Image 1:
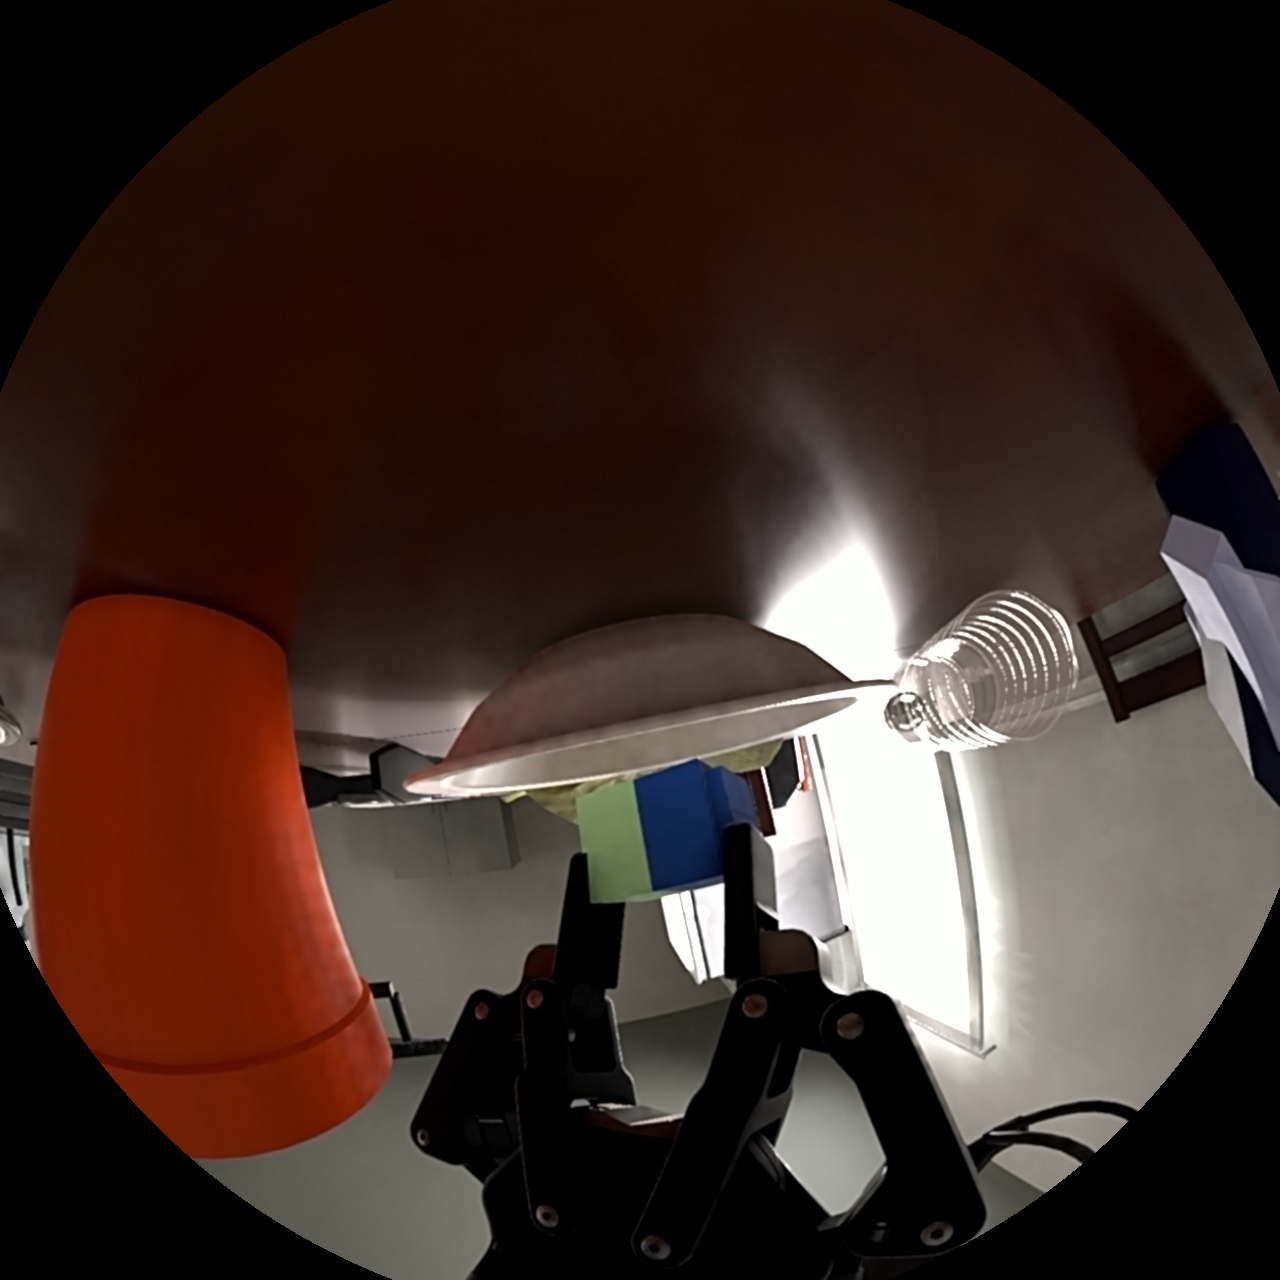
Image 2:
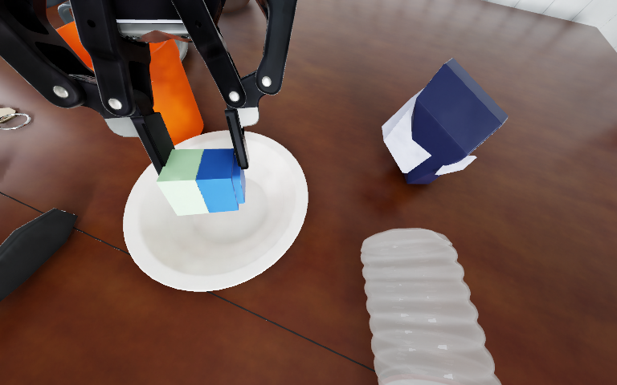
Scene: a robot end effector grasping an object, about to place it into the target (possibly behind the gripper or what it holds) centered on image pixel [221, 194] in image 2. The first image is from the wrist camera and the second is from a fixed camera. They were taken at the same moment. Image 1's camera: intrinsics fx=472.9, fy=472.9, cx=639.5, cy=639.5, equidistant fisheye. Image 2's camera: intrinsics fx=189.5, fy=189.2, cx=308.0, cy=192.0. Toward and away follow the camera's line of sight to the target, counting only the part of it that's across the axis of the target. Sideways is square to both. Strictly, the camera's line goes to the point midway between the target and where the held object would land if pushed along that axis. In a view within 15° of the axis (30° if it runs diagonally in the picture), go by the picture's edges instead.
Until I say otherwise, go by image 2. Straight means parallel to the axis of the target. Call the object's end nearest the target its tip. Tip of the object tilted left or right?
Left

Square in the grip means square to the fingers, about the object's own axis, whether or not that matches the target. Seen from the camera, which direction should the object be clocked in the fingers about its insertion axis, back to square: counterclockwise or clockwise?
counterclockwise

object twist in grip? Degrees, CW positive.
+2.1°

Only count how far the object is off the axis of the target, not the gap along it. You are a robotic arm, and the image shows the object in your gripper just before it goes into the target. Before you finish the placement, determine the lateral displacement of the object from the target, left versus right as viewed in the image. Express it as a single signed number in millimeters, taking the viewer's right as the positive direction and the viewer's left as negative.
-6.4 mm

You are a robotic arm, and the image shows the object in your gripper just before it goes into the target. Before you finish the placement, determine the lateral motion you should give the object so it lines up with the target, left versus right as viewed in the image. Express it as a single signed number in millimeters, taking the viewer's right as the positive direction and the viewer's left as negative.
+6.4 mm

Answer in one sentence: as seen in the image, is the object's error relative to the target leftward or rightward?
Its error is leftward.

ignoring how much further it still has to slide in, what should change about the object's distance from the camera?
make it farther

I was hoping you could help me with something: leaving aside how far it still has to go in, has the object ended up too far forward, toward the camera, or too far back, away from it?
forward

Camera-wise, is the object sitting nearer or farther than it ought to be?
nearer

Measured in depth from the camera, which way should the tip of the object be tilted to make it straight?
Away from the camera

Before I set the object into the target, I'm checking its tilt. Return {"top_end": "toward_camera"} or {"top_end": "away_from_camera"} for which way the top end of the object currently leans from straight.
{"top_end": "away_from_camera"}

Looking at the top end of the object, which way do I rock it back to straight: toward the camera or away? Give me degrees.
Toward the camera, 9.8°
